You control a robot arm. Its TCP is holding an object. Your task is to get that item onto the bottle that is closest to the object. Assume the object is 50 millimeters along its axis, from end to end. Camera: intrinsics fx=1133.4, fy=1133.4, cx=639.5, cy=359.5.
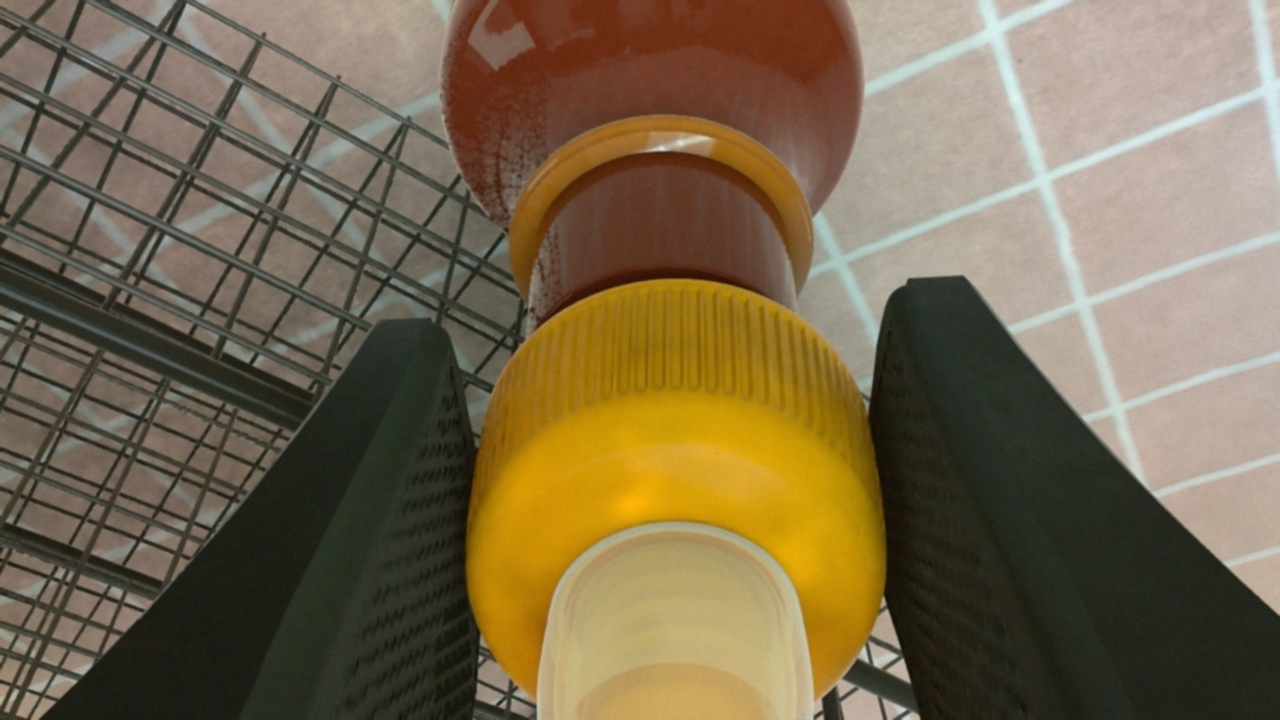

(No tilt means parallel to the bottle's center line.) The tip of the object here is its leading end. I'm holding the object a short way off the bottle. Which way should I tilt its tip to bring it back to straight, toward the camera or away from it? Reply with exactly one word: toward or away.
toward

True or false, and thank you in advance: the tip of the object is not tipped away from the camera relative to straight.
False

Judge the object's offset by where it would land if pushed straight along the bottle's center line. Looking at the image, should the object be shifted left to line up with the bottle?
Yes

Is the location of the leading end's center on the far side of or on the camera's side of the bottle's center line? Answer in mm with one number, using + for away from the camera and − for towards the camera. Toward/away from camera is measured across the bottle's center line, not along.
+2.8

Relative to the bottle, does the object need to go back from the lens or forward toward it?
Forward toward the lens, 2.8 mm.

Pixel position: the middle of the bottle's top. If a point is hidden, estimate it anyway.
[663, 377]

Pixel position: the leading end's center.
[675, 453]

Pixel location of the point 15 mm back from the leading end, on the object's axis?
[677, 562]

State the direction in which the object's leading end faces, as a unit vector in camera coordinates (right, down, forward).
[0.02, -0.45, 0.89]

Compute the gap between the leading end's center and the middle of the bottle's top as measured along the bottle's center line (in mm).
6.5

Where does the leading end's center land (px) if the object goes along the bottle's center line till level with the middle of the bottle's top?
[673, 400]

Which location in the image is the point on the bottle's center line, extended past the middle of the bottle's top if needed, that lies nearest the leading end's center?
[665, 430]
